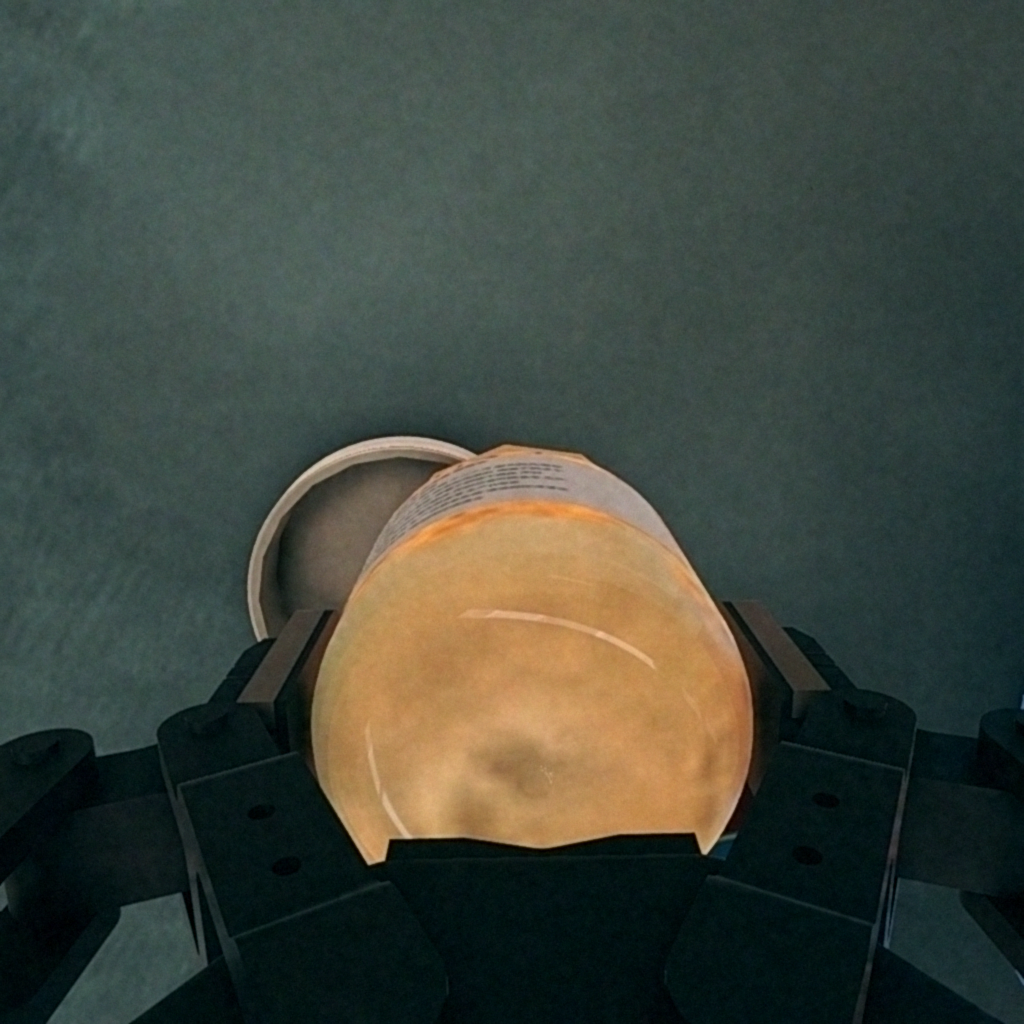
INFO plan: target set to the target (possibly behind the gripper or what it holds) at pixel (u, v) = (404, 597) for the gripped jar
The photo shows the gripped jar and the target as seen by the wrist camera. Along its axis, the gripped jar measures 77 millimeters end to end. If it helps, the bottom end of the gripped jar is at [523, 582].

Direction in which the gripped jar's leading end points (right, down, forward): [-0.01, -0.27, 0.96]
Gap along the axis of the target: 4 mm
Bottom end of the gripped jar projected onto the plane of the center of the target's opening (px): [522, 576]
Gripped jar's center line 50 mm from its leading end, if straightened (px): [549, 681]

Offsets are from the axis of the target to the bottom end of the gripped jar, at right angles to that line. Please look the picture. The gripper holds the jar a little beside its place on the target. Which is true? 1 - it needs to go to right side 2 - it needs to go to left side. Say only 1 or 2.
2

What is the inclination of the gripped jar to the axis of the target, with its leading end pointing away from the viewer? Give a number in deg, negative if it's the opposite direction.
-1

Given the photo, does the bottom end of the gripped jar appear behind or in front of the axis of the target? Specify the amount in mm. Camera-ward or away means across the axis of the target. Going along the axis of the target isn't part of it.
In front, 3 mm

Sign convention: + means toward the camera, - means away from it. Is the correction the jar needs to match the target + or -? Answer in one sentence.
The correction is -.

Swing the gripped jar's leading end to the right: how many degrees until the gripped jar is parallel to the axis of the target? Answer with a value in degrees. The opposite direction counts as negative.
-4
